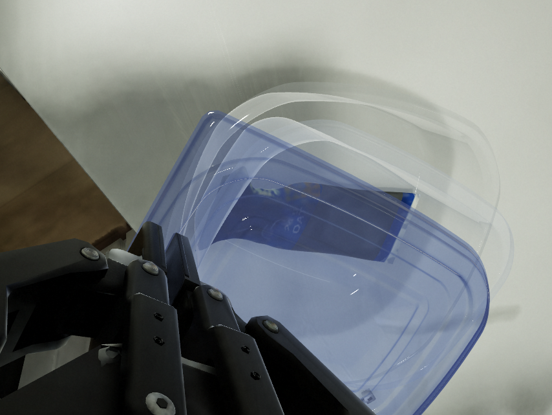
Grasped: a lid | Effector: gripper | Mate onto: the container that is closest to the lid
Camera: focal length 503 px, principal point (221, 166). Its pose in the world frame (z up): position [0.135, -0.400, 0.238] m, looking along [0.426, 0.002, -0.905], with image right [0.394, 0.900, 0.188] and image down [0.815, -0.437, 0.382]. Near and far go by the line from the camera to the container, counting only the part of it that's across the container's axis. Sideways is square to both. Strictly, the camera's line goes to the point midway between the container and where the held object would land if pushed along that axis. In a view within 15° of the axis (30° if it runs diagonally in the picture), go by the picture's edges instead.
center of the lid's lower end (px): (306, 312)
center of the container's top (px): (358, 277)
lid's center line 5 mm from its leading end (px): (309, 319)
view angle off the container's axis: 43.4 degrees
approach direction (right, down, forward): [-0.19, -0.38, 0.90]
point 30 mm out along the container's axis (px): (390, 321)
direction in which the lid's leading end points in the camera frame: [-0.13, -0.31, 0.94]
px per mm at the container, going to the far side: 1.7
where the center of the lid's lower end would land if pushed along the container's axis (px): (298, 297)
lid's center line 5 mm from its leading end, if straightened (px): (310, 320)
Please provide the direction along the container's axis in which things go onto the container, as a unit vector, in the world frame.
[0.00, 0.00, -1.00]
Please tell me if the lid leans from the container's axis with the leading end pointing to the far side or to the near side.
far side
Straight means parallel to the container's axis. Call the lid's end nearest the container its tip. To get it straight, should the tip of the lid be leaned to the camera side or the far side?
Lean it 5.5° to the camera side.
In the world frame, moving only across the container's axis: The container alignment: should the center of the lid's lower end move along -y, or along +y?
+y
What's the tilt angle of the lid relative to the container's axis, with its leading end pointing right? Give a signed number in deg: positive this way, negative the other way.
0.5
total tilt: 5.5 degrees
